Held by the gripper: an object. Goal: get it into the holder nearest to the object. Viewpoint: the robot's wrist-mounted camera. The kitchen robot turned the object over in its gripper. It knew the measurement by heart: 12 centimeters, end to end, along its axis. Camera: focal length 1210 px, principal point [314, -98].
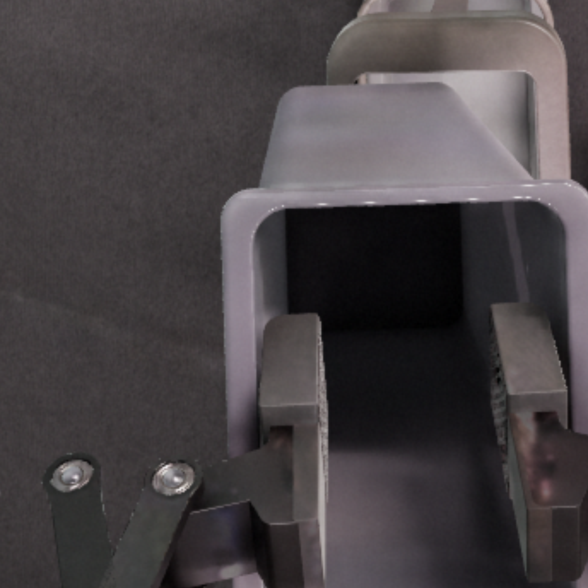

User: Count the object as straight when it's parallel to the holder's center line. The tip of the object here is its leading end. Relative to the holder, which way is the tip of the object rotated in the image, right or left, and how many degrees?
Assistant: Left, 7 degrees
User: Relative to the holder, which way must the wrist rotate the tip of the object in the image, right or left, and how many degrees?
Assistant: Right, 7 degrees
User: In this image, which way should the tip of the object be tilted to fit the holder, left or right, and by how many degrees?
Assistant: Right, 7 degrees
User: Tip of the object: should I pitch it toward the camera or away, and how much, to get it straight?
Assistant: Toward, 5°
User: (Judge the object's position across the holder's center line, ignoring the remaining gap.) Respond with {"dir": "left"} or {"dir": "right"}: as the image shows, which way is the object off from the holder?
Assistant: {"dir": "left"}
